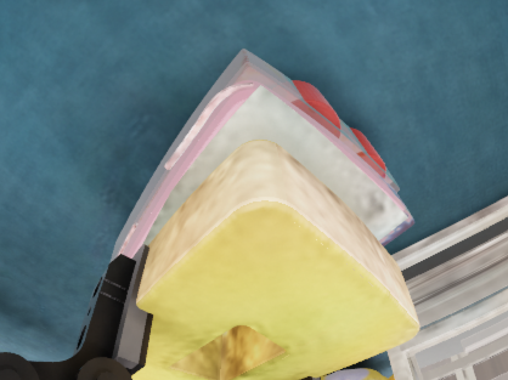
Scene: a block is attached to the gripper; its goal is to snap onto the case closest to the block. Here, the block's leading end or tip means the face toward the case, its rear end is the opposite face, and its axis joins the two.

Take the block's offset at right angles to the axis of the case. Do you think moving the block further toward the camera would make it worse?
Yes
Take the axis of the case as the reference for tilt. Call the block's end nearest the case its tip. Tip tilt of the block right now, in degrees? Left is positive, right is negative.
-4°
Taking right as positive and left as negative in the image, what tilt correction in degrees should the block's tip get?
-4°
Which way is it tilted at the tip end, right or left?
right
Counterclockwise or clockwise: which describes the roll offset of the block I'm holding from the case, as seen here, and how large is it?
Clockwise, 4°.
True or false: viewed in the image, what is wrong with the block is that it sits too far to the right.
False
